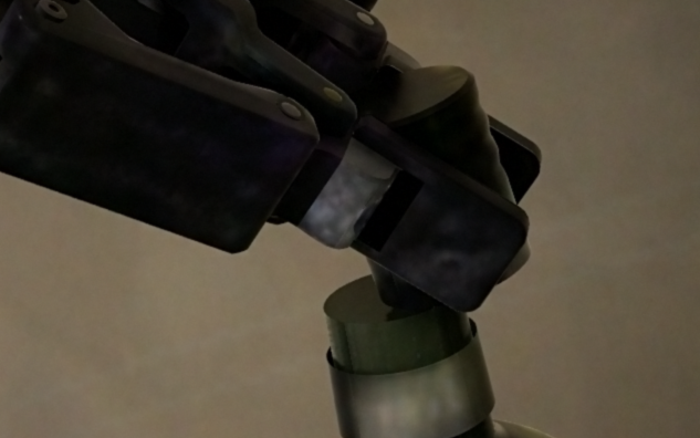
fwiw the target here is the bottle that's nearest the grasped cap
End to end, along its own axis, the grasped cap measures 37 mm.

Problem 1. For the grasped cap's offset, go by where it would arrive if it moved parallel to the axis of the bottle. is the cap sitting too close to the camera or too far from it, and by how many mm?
too close to the camera, 7.5 mm
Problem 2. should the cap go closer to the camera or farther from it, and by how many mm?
farther from the camera, 7.5 mm
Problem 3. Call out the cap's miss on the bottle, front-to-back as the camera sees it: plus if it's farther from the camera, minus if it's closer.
-7.5 mm
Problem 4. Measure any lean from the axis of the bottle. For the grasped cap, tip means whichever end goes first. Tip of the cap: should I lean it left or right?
Left.
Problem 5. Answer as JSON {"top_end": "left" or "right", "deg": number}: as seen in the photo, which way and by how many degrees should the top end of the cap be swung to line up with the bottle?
{"top_end": "right", "deg": 7}
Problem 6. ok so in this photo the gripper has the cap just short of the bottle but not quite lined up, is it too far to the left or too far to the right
too far to the right
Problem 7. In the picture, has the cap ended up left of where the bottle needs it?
No
